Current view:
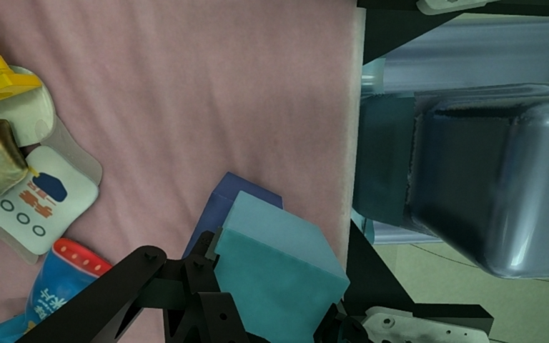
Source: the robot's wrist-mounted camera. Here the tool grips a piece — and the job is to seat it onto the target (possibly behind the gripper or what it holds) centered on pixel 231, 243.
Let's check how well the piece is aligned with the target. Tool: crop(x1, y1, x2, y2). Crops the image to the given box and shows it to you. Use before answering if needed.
crop(130, 43, 430, 343)
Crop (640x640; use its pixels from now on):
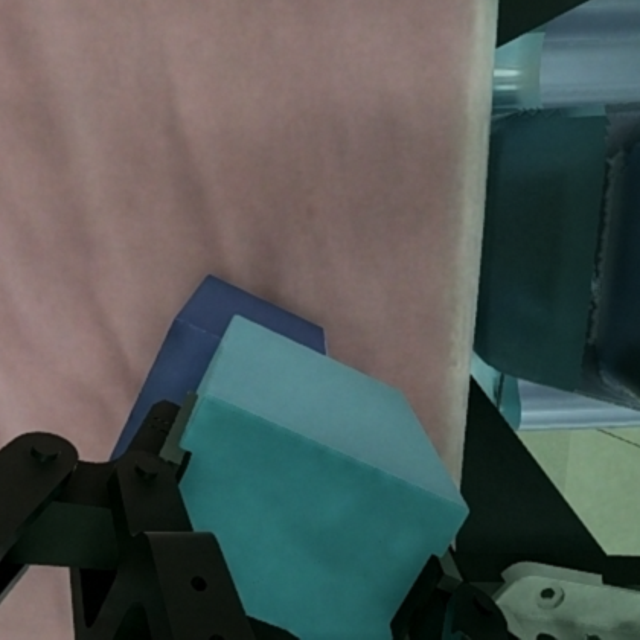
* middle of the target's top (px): (217, 428)
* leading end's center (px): (279, 431)
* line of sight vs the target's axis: 33°
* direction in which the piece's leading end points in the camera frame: [-0.05, -0.18, 0.98]
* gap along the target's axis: 6.3 mm
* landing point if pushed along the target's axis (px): (280, 422)
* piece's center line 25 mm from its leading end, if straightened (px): (276, 473)

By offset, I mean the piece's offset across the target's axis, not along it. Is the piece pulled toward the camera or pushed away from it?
pulled

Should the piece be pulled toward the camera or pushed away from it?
pushed

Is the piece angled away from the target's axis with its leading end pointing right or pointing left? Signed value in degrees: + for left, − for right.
1

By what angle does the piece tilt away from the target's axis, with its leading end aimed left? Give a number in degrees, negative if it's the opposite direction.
1

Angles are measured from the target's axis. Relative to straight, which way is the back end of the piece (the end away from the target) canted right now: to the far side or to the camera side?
Camera side

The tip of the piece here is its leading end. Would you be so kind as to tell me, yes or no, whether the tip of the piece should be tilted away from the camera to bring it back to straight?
No

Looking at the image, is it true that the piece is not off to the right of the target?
No

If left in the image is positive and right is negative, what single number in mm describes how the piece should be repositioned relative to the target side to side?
+24.1 mm
